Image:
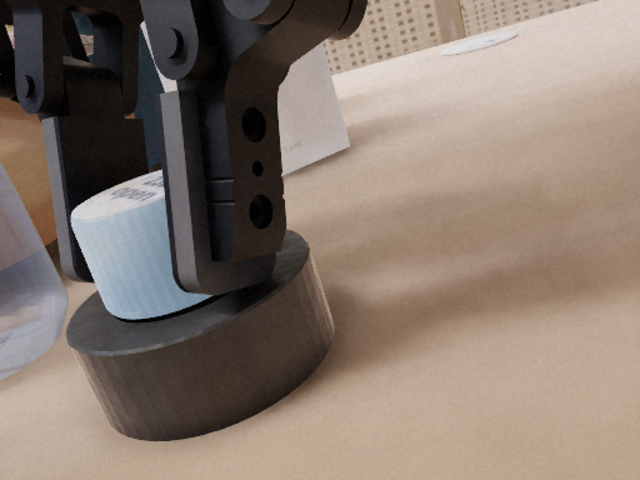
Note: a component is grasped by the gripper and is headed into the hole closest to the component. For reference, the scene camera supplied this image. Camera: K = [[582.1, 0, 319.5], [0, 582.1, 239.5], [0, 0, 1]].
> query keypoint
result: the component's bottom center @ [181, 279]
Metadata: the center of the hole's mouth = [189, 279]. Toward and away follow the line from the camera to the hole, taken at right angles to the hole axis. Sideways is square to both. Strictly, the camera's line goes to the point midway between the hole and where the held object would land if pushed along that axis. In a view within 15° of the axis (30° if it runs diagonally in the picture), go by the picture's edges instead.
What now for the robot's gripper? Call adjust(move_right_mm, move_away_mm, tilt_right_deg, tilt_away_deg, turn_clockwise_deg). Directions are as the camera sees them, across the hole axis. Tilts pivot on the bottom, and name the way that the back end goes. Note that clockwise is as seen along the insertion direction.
adjust(1.7, 1.5, 0, 1, 0)
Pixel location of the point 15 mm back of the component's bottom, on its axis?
[157, 219]
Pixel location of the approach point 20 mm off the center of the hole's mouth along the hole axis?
[157, 199]
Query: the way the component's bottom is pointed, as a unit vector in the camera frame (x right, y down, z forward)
[0.27, 0.89, 0.36]
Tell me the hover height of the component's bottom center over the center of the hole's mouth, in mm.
1 mm
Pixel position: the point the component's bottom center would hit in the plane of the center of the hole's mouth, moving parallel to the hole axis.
[183, 284]
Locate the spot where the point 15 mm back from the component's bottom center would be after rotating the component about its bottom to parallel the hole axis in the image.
[156, 219]
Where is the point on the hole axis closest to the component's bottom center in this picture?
[187, 274]
